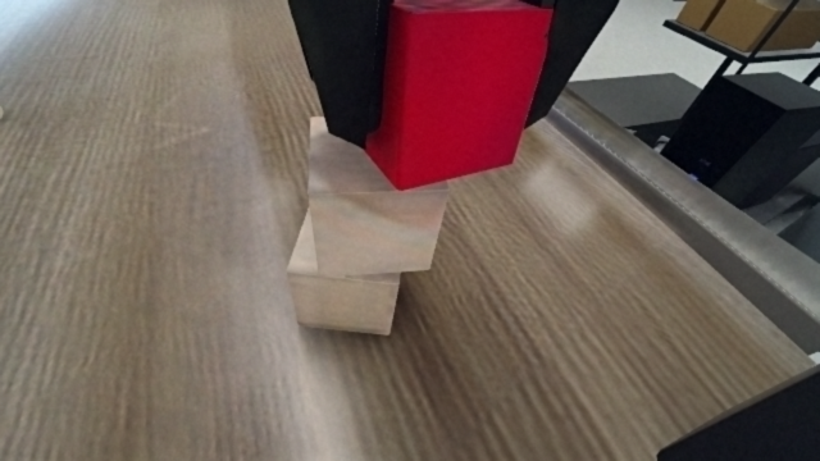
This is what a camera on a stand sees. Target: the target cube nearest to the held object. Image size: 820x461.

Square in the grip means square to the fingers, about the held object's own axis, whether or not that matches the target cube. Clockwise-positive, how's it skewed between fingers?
-10°
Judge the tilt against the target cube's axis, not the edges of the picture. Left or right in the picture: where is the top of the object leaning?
Left
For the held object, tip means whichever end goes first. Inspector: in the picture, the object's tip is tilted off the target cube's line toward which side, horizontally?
Right
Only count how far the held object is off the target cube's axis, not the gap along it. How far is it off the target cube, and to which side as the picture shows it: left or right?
12 mm to the right
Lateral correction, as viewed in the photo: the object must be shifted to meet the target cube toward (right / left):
Left
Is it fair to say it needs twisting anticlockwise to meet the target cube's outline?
No
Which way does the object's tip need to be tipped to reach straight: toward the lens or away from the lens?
Away from the lens, by 7°.
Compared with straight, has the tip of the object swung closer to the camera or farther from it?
closer
